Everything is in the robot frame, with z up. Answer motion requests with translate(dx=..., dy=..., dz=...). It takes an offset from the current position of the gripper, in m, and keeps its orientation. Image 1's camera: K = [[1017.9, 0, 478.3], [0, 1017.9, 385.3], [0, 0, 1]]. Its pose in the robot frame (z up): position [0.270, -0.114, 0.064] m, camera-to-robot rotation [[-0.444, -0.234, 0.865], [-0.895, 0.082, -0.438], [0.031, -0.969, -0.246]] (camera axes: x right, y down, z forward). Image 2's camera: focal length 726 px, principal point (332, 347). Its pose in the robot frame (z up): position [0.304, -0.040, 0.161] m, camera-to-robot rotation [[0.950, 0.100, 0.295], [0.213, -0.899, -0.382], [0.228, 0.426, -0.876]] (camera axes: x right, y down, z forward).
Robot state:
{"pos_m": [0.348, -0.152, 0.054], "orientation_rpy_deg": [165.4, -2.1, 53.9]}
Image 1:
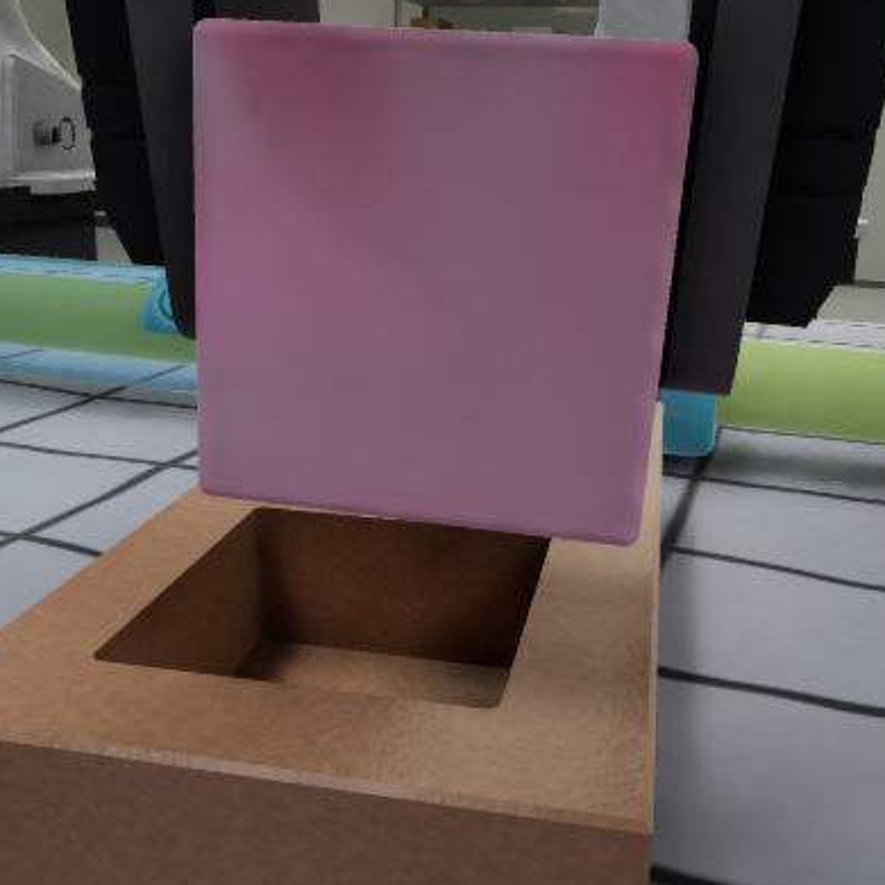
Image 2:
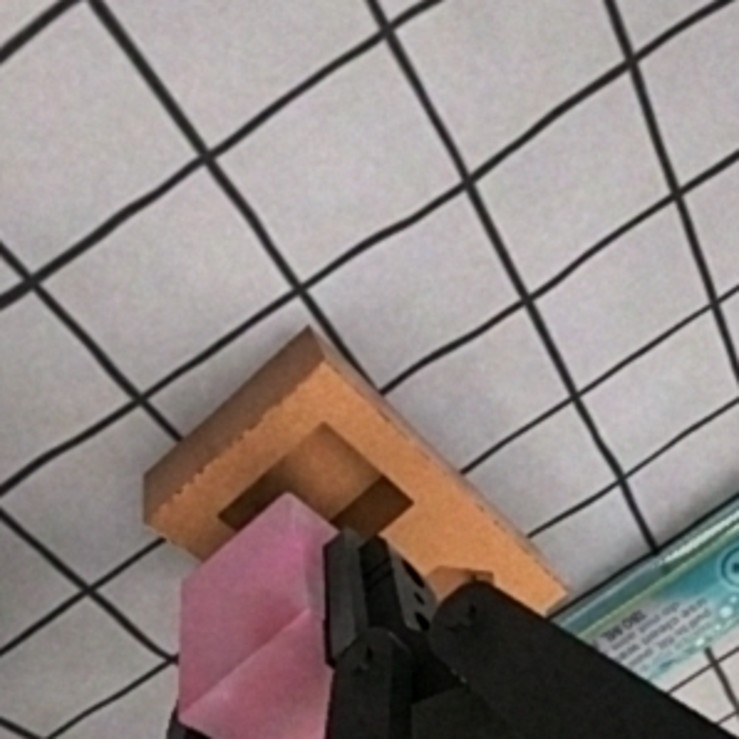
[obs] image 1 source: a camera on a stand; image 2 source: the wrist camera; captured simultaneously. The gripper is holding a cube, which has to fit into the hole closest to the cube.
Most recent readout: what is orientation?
[165.4, -2.1, 53.9]
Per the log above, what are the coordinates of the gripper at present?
[0.348, -0.152, 0.054]
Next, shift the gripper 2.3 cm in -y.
translate(dx=0.000, dy=-0.023, dz=0.000)
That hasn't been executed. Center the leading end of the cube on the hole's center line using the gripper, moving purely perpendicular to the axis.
translate(dx=0.010, dy=0.006, dz=0.000)
